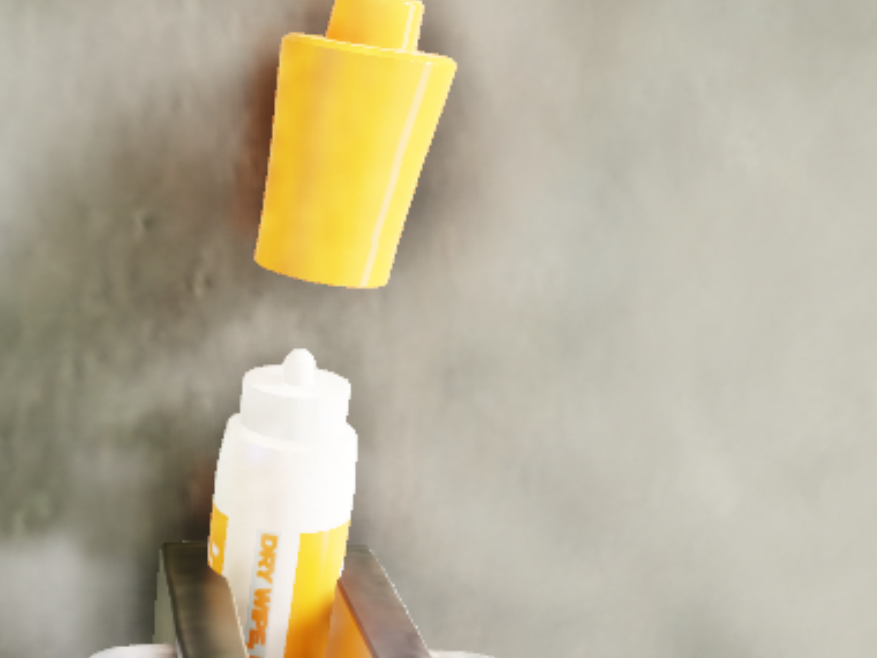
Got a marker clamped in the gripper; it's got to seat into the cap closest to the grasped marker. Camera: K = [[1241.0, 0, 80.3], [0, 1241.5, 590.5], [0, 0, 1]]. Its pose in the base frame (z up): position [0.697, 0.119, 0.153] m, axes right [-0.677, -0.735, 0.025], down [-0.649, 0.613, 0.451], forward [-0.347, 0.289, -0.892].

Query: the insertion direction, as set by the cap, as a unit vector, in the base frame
[0.64, -0.77, 0.00]
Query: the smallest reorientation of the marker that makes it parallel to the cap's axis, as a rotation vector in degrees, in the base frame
[1, 0, -5]
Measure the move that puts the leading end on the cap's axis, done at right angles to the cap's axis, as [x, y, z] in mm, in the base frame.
[-0.2, -0.2, -0.3]
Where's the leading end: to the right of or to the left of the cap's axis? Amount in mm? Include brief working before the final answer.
Leading end at (301, 349), cap at (320, 269)
Gap along the axis ≈ 9.4 mm
Pushed straight in, it lands at (318, 269)
Its miss has a component of 1.7 px to the left
Scale that way ≈ 8.76 px/mm
Offset = 1.7 / 8.76 = 0.2 mm
=> Left, 0.2 mm
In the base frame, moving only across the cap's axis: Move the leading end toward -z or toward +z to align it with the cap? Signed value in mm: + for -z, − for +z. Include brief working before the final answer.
Move to the right ≈ 0.2 mm, along [-0.75, -0.62, 0.24]
Move further from the camera ≈ 0.4 mm, along [-0.18, -0.15, -0.97]
z: 0.2 × 0.24 + 0.4 × -0.97 = -0.3 mm
=> 0.3
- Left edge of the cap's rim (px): (260, 258)
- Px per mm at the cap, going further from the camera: 1.7
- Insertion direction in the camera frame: [0.14, -0.88, -0.45]
